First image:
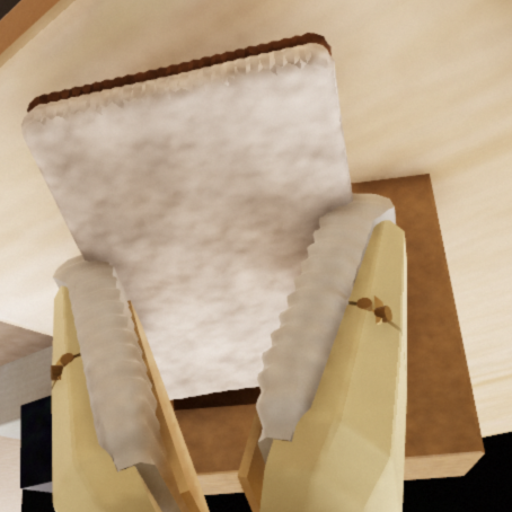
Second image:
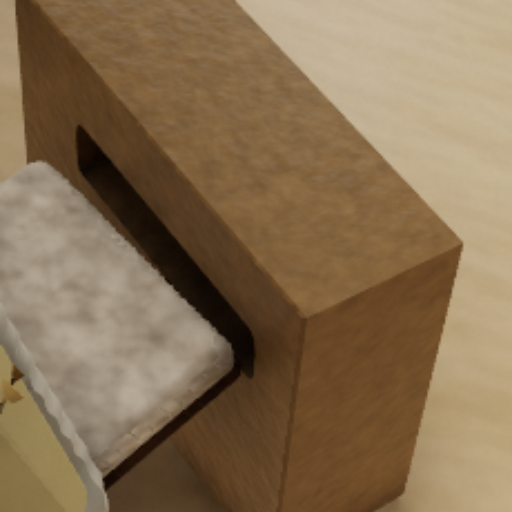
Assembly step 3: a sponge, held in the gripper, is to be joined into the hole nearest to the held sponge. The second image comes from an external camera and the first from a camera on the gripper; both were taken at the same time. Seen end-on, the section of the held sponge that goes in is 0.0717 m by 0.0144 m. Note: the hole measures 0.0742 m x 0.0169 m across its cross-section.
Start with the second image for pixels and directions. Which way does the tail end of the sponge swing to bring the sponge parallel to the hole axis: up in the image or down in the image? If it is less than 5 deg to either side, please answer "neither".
Up
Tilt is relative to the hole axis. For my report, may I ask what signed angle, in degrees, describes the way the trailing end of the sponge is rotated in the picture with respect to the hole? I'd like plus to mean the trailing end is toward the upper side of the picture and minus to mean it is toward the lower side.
-17°
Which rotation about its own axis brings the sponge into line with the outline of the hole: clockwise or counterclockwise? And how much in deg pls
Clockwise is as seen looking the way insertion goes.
Clockwise, 1 deg
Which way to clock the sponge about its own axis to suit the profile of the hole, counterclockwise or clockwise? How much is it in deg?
Clockwise, 1 deg
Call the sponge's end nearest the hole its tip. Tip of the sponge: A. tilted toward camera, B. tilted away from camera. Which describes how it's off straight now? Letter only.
A
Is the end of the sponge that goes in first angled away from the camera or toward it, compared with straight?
toward
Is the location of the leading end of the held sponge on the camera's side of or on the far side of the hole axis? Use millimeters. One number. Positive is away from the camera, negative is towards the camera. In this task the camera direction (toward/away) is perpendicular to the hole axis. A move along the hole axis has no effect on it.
0
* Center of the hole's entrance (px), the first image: [264, 378]
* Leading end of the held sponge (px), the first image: [261, 373]
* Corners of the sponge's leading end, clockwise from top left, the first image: [161, 374], [366, 341], [372, 373], [159, 405]
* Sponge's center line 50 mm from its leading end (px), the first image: [225, 260]
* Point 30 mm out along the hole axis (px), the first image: [254, 347]
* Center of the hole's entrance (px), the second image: [161, 247]
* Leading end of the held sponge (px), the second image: [144, 256]
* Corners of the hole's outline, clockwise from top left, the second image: [75, 118], [257, 336], [252, 384], [77, 169]
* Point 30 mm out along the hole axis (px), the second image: [29, 302]
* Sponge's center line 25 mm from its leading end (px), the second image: [48, 332]
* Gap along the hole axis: 4 mm
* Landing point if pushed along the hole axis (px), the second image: [162, 249]
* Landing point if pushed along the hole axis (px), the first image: [263, 377]
